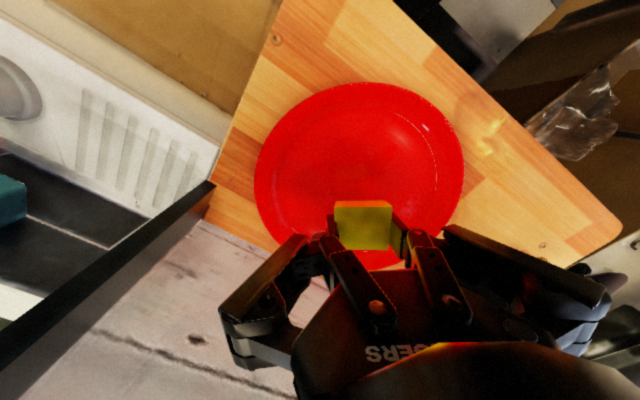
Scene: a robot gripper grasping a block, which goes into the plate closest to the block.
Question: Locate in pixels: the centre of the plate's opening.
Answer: [355, 199]
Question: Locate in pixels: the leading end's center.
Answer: [360, 219]
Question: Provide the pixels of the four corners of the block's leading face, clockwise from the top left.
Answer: [336, 200], [385, 199], [382, 238], [337, 237]
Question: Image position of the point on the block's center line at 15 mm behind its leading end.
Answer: [361, 230]
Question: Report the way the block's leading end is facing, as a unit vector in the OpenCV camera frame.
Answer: [0.12, -0.47, 0.87]
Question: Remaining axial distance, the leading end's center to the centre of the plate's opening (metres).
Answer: 0.0120 m
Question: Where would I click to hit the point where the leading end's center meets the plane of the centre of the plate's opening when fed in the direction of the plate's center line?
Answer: [358, 212]
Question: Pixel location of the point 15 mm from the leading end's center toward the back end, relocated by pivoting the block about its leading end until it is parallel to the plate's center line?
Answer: [362, 230]
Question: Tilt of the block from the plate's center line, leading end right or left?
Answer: right
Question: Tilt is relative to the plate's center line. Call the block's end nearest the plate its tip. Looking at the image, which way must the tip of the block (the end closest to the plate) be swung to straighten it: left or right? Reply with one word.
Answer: left
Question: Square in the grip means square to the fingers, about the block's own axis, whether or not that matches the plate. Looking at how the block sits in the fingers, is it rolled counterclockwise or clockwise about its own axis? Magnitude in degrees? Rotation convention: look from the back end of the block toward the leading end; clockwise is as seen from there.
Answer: 1° counterclockwise
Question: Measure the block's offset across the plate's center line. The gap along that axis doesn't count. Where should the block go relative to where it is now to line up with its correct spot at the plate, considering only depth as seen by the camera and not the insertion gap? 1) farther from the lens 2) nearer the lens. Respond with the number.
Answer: 2
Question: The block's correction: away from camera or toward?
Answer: Toward the camera.
